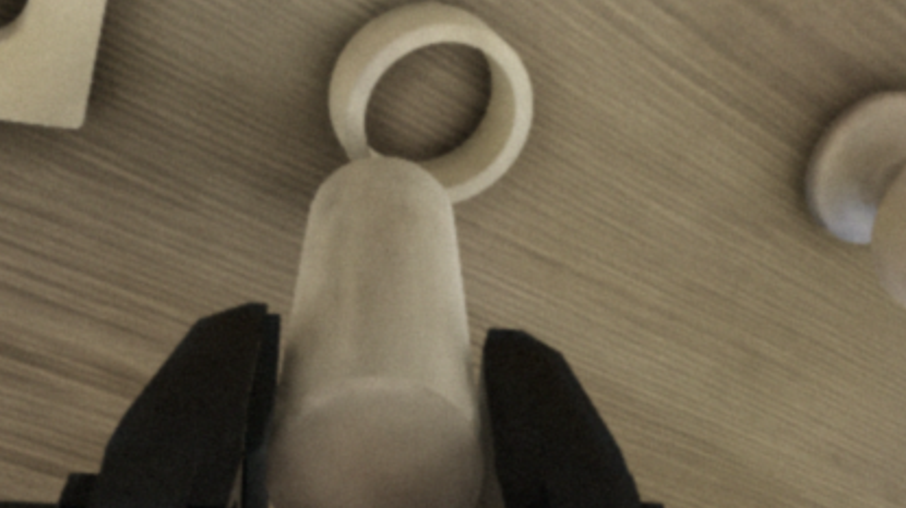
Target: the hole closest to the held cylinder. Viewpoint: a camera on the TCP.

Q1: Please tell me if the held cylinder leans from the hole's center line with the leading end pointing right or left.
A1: right
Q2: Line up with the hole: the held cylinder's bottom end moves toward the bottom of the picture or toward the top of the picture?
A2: up
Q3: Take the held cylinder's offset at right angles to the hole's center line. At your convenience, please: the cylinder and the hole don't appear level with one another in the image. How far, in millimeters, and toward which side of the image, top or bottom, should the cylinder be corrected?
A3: Toward the top, 17.6 mm
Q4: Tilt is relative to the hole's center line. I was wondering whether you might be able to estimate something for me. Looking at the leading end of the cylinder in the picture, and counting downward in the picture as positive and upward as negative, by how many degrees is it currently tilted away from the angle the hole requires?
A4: +5°
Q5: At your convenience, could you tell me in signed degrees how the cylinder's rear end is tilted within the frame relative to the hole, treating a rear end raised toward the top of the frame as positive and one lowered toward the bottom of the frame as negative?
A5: +5°
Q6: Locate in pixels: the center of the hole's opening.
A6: (441, 118)
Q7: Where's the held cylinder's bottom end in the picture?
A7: (381, 222)
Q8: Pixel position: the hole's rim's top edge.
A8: (440, 42)
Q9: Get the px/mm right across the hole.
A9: 4.6
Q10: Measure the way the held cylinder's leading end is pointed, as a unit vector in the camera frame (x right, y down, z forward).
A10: [-0.08, -0.33, 0.94]
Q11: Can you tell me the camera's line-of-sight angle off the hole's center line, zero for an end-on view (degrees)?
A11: 27°
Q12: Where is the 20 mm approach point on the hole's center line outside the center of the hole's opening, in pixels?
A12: (471, 154)
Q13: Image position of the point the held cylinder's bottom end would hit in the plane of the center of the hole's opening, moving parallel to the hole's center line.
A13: (371, 205)
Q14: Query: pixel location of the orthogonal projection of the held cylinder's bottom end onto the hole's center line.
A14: (453, 132)
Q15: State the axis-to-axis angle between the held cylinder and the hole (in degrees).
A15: 16°
